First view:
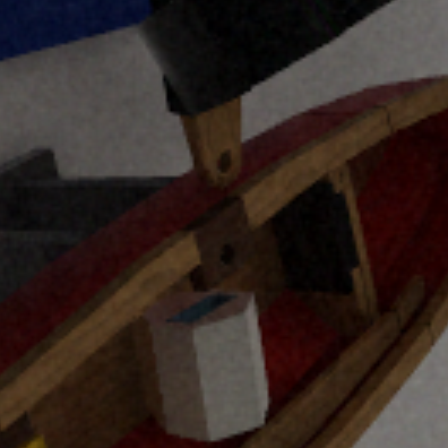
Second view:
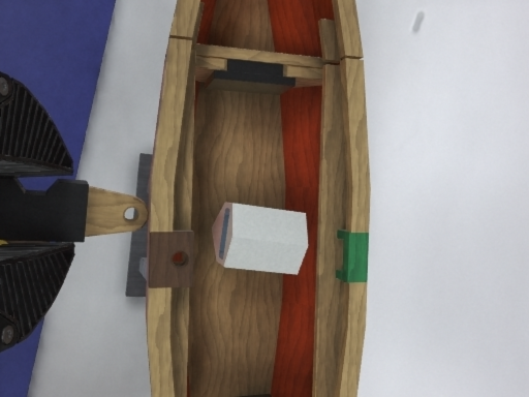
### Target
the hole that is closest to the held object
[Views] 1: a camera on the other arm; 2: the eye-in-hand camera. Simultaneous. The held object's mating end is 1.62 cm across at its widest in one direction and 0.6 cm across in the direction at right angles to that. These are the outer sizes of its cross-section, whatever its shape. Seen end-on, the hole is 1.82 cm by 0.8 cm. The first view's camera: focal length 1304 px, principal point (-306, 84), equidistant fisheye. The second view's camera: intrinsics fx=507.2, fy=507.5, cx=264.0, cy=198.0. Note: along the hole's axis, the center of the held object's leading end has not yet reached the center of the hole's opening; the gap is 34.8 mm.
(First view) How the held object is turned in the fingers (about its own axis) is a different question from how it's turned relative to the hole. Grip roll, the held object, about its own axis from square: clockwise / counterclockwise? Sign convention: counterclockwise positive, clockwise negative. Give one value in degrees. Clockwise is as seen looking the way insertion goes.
-12
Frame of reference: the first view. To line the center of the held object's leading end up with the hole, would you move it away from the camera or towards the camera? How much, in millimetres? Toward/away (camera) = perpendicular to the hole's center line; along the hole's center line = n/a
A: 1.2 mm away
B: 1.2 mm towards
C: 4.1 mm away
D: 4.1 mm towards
C
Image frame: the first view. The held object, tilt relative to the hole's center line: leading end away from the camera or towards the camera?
away
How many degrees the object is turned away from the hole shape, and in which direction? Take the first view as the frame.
9° clockwise
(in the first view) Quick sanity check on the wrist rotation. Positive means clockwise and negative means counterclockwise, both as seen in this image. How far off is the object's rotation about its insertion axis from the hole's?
9°
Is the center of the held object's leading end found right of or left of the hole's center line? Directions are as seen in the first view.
right
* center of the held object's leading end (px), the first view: (221, 184)
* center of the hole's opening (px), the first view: (202, 308)
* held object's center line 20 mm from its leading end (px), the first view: (212, 114)
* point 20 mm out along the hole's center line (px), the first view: (190, 240)
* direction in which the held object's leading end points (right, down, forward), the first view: [0.25, 0.94, 0.22]
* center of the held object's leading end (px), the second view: (147, 214)
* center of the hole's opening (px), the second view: (224, 233)
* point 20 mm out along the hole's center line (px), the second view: (179, 227)
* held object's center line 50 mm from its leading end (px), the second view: (9, 207)
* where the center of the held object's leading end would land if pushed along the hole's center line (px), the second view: (231, 224)
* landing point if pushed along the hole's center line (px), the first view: (242, 305)
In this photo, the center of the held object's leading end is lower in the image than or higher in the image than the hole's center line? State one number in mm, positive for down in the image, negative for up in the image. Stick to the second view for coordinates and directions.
-4.0
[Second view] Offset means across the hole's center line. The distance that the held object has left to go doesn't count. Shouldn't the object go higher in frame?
No
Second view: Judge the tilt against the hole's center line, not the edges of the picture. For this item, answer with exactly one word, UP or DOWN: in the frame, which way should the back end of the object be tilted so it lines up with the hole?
UP
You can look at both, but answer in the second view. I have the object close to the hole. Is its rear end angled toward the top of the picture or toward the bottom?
Bottom
